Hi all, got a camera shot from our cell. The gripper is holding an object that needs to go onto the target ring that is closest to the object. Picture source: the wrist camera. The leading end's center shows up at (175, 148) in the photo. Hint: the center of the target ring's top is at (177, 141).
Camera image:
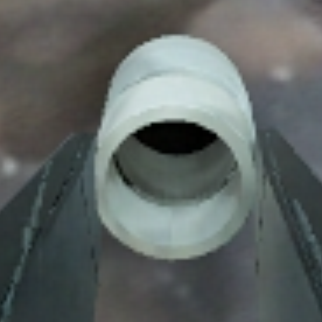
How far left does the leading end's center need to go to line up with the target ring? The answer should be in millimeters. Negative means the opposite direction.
-0.2

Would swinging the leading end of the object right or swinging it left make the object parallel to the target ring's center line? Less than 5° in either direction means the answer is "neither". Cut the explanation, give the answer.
neither

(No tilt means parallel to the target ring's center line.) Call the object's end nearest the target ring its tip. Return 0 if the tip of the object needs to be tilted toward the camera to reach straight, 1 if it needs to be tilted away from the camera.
1

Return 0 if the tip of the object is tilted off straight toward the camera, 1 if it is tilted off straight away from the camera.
0

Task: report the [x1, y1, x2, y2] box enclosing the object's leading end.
[97, 74, 254, 220]

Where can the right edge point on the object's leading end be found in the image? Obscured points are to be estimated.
(254, 151)

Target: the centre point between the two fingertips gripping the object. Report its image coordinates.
(173, 120)

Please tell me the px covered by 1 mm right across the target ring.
7.3

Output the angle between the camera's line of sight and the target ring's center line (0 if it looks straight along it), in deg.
20

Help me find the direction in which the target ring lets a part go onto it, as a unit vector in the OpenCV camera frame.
[-0.02, -0.12, 0.99]

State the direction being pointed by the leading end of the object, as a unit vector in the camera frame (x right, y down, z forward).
[0.00, -0.19, 0.98]

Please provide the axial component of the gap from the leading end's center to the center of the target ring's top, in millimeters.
2.0

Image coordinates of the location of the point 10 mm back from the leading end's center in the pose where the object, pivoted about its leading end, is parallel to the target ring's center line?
(174, 176)

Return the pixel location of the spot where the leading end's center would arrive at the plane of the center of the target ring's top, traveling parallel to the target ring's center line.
(175, 143)
